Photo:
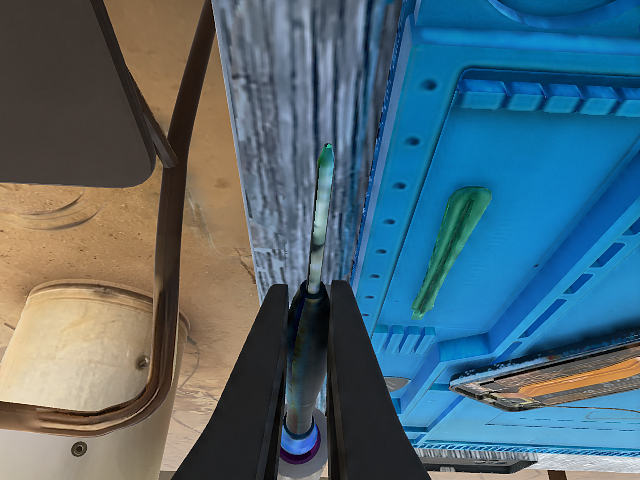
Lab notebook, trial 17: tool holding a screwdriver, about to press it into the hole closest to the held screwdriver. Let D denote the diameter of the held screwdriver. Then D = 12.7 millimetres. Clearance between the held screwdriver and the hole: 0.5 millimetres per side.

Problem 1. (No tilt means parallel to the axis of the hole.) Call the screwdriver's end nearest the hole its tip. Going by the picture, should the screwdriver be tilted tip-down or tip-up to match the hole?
tip-up
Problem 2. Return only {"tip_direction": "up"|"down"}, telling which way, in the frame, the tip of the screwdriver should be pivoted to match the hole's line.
{"tip_direction": "up"}
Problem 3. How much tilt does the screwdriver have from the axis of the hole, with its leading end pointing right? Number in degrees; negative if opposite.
-0.5
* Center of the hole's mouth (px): (297, 438)
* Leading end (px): (297, 434)
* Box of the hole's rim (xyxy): [276, 417, 317, 460]
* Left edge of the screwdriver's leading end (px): (277, 434)
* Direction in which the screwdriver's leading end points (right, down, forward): [-0.07, 0.64, 0.77]
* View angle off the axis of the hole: 11.0°
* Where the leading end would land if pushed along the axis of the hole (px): (296, 439)
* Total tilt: 5.9°
